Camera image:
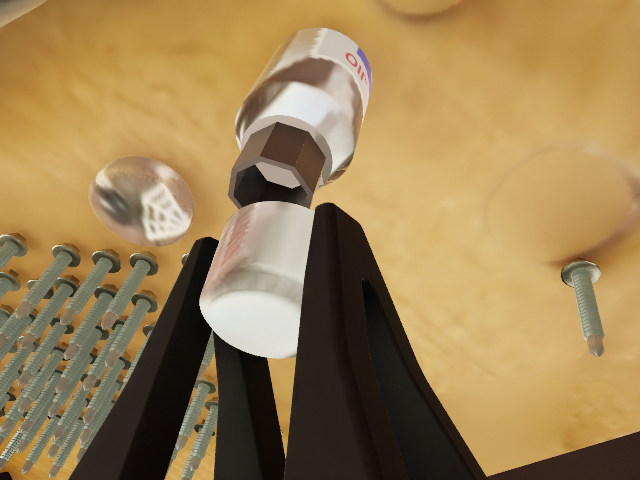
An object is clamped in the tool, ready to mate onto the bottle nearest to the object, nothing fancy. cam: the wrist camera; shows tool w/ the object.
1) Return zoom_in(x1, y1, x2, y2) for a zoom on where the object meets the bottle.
zoom_in(150, 80, 440, 370)
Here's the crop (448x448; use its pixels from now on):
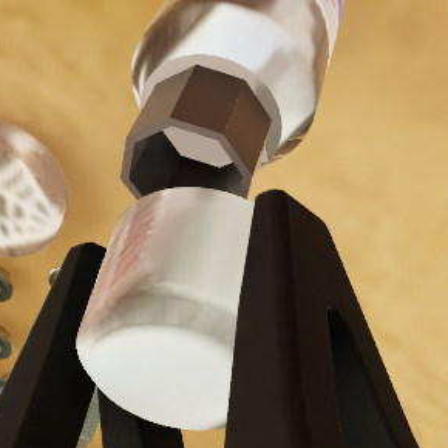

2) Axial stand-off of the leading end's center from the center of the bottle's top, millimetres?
19.6 mm

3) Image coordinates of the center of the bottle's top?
(184, 177)

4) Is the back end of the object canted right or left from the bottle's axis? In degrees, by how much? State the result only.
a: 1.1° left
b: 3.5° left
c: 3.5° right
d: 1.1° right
c

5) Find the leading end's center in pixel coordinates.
(209, 258)

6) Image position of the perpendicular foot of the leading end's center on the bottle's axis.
(148, 259)

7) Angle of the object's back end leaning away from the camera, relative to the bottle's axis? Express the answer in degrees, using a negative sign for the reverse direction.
4.5

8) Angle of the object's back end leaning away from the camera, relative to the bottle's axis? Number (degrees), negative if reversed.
4.5

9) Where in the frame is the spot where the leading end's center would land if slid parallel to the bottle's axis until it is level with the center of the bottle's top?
(239, 175)

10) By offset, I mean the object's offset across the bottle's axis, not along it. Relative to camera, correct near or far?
Far

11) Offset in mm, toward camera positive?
4.5 mm

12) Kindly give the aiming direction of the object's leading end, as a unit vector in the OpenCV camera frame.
[0.16, -0.72, 0.68]

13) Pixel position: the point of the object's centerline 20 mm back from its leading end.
(176, 377)
